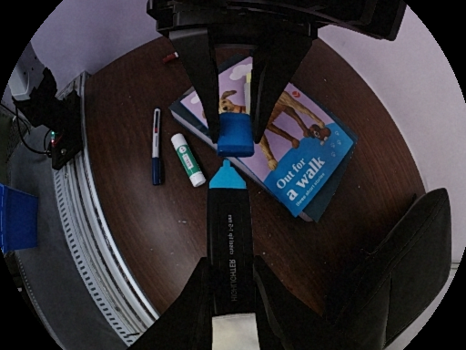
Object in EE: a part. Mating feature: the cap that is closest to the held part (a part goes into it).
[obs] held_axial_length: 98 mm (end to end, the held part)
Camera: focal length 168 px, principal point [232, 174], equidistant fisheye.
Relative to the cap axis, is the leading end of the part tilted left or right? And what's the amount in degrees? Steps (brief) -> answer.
Leading end at [226, 159]
50 mm back along its center line: [229, 230]
If it were straight, that would be at [228, 231]
The difference has a component of 1.1 px right
At about 1.59 px/mm, that's 1.1 / 1.59 = 0.7 mm
Its back end leans asin(0.7 / 50) = 1° that way, so its leading end points left
Answer: left, 1°
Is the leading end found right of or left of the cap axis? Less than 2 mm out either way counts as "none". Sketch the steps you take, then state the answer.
Leading end at [226, 159], cap at [235, 154]
Gap along the axis ≈ 4.0 mm
Pushed straight in, it lands at [226, 154]
Its miss has a component of 9.3 px left
Scale that way ≈ 1.39 px/mm
Offset = 9.3 / 1.39 = 6.7 mm
Answer: left
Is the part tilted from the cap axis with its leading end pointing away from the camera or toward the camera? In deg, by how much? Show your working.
If it were straight, the part would be seen about 73° from end-on
It's seen about 55° from end-on
Its back end leans 73 - 55 = 18° toward the camera, so its leading end points away from the camera
Answer: away, 18°
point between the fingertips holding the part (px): [230, 263]
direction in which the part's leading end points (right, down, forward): [-0.05, -0.86, 0.50]
